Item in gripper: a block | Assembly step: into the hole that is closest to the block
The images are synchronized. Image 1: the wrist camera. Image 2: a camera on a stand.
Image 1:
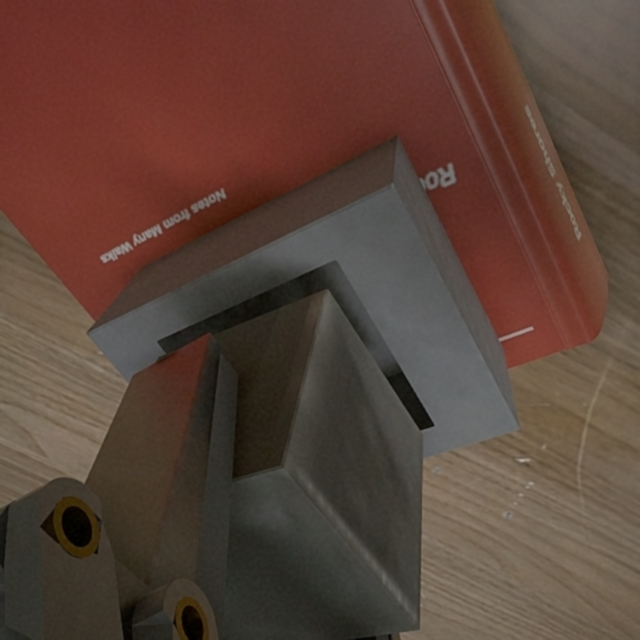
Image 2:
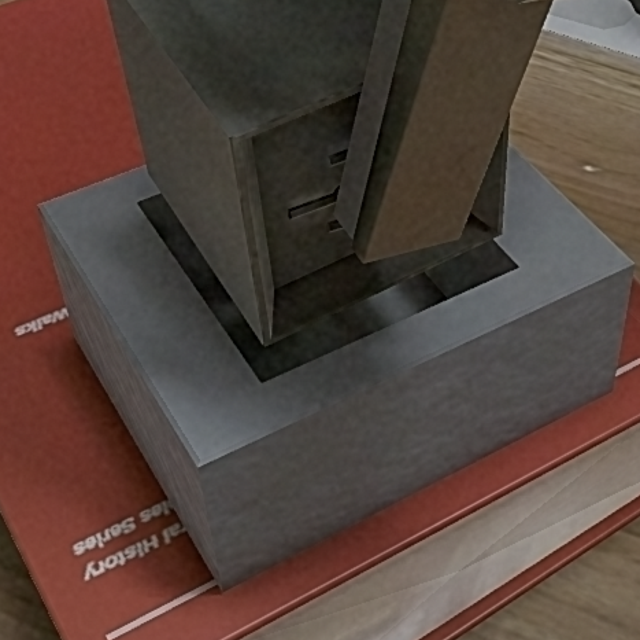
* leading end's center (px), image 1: (292, 396)
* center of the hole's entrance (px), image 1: (296, 383)
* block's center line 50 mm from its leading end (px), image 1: (248, 561)
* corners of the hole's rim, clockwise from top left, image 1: (156, 341), (335, 259), (435, 426), (266, 479)
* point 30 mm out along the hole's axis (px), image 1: (276, 458)
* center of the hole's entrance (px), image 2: (322, 234)
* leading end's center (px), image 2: (321, 202)
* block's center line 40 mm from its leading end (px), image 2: (306, 51)
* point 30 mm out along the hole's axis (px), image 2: (315, 120)
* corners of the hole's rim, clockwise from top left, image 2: (136, 202), (372, 112), (519, 267), (261, 383)
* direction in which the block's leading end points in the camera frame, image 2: [0.02, 0.63, 0.78]
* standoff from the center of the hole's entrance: 7.5 mm
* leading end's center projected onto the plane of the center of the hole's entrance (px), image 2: (323, 229)
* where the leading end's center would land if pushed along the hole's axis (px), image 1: (296, 380)

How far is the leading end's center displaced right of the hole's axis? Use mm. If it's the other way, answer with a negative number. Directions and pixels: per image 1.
-0.3

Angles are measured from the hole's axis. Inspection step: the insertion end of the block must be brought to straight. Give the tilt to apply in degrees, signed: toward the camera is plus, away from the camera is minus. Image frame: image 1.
-5°

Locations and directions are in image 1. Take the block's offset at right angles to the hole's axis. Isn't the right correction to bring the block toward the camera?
No
